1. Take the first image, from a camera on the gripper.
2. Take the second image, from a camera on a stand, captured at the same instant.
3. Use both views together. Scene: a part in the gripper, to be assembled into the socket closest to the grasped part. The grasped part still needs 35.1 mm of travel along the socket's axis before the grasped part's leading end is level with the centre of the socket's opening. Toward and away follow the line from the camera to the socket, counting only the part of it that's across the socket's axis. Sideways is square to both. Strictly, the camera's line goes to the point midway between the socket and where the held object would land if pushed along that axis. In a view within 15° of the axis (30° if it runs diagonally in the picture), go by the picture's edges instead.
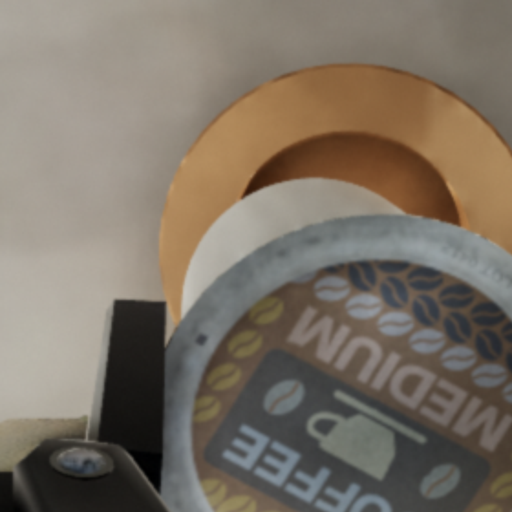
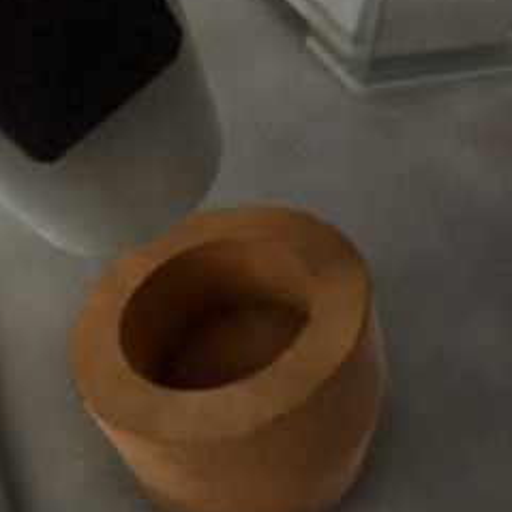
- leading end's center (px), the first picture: (308, 299)
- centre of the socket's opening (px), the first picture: (346, 253)
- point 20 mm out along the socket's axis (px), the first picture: (347, 269)
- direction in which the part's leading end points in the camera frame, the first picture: [-0.02, -0.26, 0.97]
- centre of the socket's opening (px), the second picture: (214, 307)
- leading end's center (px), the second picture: (125, 166)
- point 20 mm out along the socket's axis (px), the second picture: (182, 236)
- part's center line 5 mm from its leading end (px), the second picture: (112, 147)
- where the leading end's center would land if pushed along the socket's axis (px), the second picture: (189, 301)
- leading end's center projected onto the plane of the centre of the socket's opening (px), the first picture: (312, 267)

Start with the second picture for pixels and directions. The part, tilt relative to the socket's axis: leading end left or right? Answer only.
right

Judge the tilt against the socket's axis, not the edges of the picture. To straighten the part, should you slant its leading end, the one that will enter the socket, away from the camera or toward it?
toward

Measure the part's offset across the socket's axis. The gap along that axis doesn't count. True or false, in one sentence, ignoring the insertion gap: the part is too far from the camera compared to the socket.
True, it is too far from the camera.

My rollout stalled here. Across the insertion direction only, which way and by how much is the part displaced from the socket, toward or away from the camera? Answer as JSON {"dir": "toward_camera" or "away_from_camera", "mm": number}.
{"dir": "away_from_camera", "mm": 4.6}

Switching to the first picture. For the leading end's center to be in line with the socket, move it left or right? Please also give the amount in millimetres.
5.6 mm right

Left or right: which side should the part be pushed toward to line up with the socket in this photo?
right

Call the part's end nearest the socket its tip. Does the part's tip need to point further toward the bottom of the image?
Yes

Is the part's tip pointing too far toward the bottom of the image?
No
